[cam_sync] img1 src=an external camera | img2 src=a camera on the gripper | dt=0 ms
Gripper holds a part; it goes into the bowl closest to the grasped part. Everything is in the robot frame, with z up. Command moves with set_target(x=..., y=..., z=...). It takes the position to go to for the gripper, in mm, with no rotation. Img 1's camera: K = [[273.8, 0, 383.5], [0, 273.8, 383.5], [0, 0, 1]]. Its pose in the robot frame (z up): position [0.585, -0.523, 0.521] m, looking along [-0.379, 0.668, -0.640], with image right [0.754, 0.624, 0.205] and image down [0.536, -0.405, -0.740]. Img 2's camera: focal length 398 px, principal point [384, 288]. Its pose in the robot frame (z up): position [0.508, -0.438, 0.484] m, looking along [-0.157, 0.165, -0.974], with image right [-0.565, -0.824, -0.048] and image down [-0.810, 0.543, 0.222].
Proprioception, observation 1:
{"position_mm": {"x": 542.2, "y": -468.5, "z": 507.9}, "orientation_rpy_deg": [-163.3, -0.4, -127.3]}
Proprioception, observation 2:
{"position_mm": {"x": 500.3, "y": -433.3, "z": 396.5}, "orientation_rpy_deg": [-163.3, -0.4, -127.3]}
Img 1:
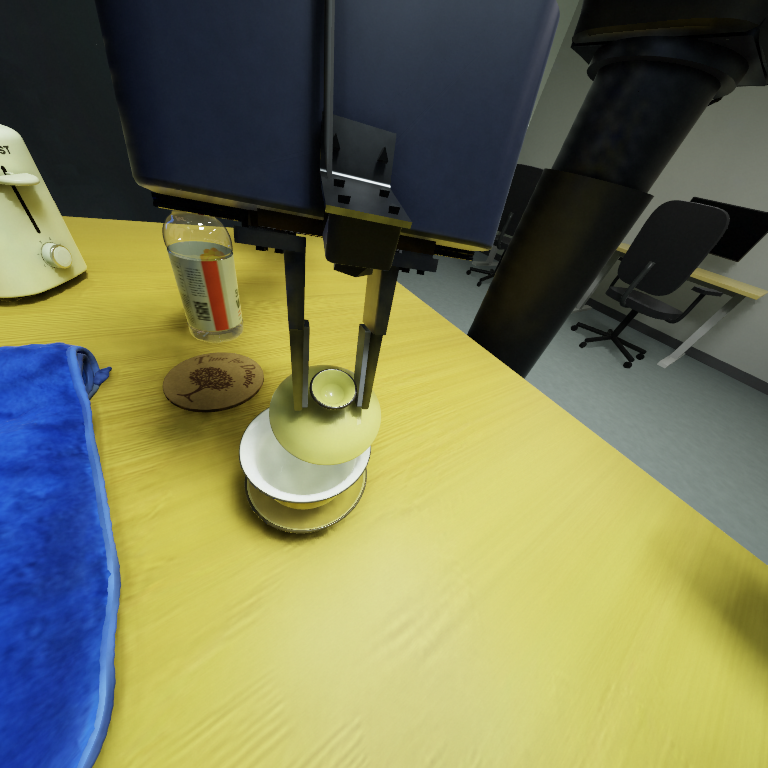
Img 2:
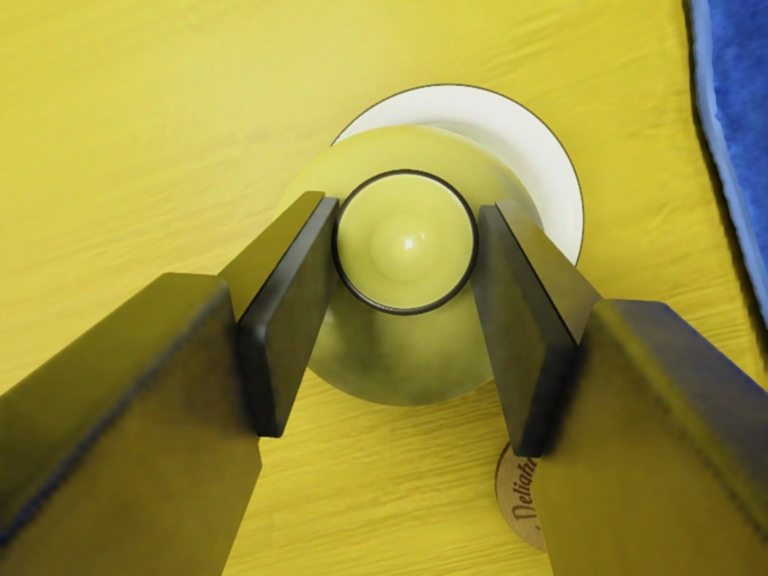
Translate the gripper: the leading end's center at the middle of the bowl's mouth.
set_target(x=497.5, y=-446.5, z=371.1)
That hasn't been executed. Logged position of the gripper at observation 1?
{"x": 542.2, "y": -468.5, "z": 507.9}
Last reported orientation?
[-163.3, -0.4, -127.3]
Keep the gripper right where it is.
set_target(x=500.3, y=-433.3, z=396.5)
